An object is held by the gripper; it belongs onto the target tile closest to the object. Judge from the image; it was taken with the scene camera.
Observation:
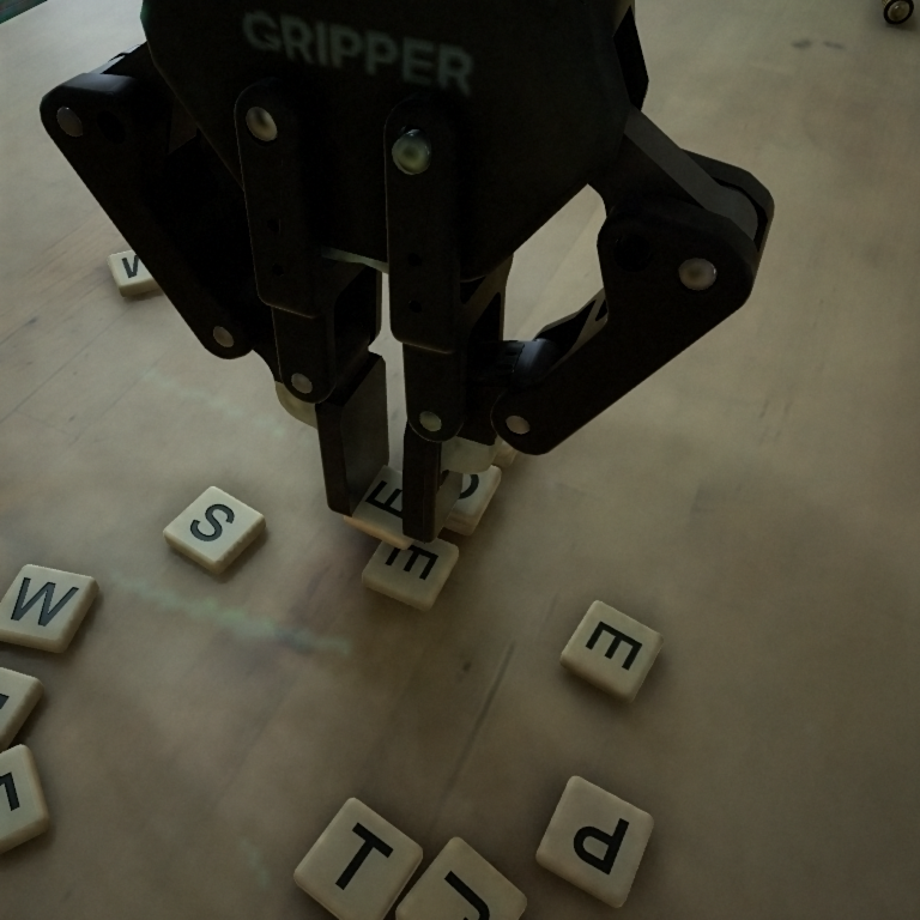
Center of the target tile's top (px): (410, 560)
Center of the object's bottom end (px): (393, 510)
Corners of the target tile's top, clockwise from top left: (394, 518), (461, 545), (428, 605), (358, 575)
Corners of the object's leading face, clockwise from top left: (382, 472), (444, 500), (405, 552), (341, 521)
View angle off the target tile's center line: 33 degrees
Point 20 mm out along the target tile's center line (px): (410, 513)
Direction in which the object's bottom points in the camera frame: [-0.02, 0.67, 0.74]
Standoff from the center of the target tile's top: 4.7 mm
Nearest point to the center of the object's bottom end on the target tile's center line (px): (410, 549)
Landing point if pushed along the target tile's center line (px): (394, 521)
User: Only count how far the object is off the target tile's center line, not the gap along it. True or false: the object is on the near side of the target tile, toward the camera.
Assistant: False
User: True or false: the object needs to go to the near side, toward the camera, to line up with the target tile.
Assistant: True
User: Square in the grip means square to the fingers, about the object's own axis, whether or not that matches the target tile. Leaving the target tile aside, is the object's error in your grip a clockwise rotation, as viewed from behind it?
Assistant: Yes
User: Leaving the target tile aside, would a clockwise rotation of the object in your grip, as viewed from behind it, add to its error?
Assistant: Yes
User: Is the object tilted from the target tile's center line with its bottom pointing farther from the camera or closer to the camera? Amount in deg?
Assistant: Closer, 3 degrees
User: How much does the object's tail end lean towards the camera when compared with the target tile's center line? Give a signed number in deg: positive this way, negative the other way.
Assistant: -3
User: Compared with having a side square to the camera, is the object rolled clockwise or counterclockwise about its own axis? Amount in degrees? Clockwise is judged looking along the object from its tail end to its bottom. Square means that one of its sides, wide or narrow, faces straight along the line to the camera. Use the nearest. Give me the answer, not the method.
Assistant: Clockwise, 35 degrees
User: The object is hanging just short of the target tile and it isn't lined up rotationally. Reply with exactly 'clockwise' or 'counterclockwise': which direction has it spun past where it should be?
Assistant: clockwise
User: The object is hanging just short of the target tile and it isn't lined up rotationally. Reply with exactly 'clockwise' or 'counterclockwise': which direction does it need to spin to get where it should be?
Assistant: counterclockwise
